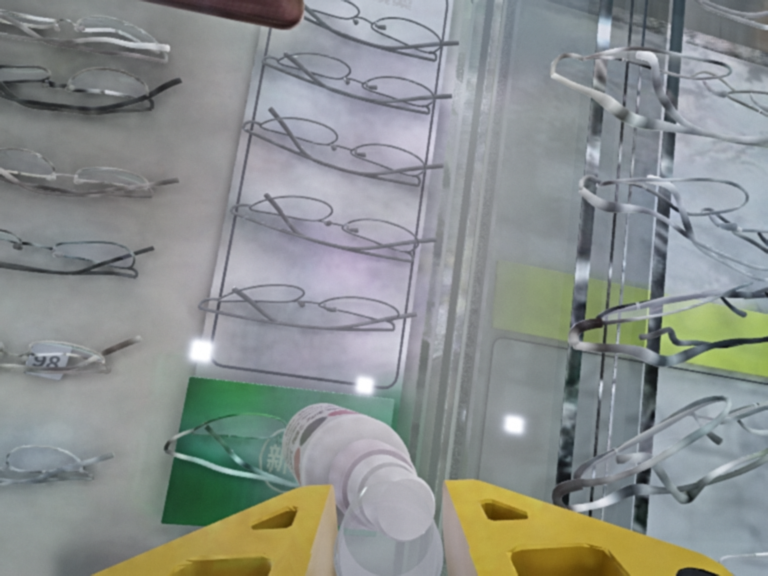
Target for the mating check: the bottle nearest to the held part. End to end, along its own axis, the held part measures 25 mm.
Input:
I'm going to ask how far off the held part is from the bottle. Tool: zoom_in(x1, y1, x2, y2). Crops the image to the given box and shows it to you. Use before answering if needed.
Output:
zoom_in(270, 366, 480, 576)
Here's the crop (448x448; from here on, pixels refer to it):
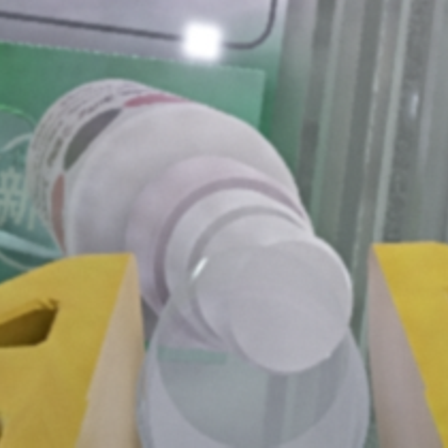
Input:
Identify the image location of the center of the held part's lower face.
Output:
[252, 345]
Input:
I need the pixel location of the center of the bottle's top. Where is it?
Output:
[289, 305]
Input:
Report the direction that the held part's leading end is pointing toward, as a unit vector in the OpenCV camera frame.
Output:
[0.01, 0.22, 0.98]
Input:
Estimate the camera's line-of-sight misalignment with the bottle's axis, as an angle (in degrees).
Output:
19 deg
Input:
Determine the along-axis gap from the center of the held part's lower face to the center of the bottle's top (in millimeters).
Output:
5.8 mm
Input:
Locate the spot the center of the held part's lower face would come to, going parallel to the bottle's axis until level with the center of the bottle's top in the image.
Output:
[237, 329]
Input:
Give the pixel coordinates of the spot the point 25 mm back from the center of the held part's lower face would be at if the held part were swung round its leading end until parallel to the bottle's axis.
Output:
[341, 435]
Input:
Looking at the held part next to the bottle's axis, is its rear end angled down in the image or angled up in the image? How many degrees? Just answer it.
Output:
up, 5 deg
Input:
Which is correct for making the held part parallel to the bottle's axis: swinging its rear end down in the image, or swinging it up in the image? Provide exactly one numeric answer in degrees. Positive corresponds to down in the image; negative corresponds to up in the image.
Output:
5
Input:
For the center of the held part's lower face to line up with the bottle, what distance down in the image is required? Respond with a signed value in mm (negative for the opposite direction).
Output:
-1.9
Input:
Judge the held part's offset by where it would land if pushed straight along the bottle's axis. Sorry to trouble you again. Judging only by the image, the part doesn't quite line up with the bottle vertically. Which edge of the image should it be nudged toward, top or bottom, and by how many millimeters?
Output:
Top, 1.9 mm
